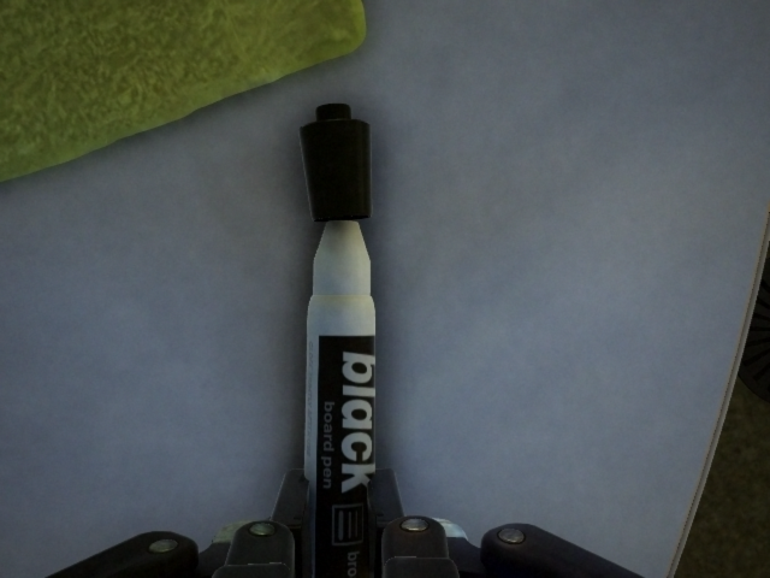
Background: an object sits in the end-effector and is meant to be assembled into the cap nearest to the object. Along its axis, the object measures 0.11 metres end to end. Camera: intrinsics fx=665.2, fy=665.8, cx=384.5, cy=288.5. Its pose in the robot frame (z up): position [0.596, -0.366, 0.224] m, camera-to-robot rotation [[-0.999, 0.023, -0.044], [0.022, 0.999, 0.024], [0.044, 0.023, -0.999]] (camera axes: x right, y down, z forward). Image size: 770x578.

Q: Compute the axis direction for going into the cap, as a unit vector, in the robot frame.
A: [0.06, -1.00, 0.00]
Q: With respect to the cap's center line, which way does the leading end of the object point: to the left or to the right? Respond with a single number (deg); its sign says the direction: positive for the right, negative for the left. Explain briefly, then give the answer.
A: Leading end at [342, 222]
50 mm back along its center line: [340, 420]
If it were straight, that would be at [358, 417]
The difference has a component of 18.5 px to the left
At about 3.94 px/mm, that's 18.5 / 3.94 = 4.7 mm
Its back end leans asin(4.7 / 50) = 5° that way, so its leading end points to the right
Answer: 5
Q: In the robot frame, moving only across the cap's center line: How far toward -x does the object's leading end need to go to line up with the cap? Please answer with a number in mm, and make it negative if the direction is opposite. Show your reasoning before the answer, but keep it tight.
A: Move to the right ≈ 0.0 mm, along [-1.00, -0.06, -0.01]
Move further from the camera ≈ -1.7 mm, along [0.01, 0.00, -1.00]
x: 0.0 × -1.0 + -1.7 × 0.01 = 0.0 mm
Answer: 0.0
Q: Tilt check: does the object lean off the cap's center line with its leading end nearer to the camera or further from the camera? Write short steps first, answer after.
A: If it were straight, the object would be seen about 86° from end-on
It's seen about 82° from end-on
Its back end leans 86 - 82 = 4° nearer to the camera, so its leading end points further from the camera
Answer: Further
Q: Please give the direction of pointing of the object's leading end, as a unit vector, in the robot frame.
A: [-0.03, -1.00, -0.06]
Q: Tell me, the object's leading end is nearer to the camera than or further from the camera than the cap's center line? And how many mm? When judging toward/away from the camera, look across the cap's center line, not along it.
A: Hard to tell from this view: probably between 4.0 mm nearer and 11.0 mm further. I'd look again from closer, or from another side.
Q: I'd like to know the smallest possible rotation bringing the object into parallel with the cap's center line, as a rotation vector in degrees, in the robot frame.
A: [-4, 0, 5]
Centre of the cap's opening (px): [342, 217]
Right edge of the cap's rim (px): [371, 215]
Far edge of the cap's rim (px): [342, 220]
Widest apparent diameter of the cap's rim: 58 px
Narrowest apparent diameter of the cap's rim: 5 px
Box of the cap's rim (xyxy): [313, 214, 371, 220]
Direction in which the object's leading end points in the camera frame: [0.01, -1.00, 0.04]
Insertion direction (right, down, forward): [-0.08, -1.00, -0.03]
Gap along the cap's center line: 1.1 mm
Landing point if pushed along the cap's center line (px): [342, 218]
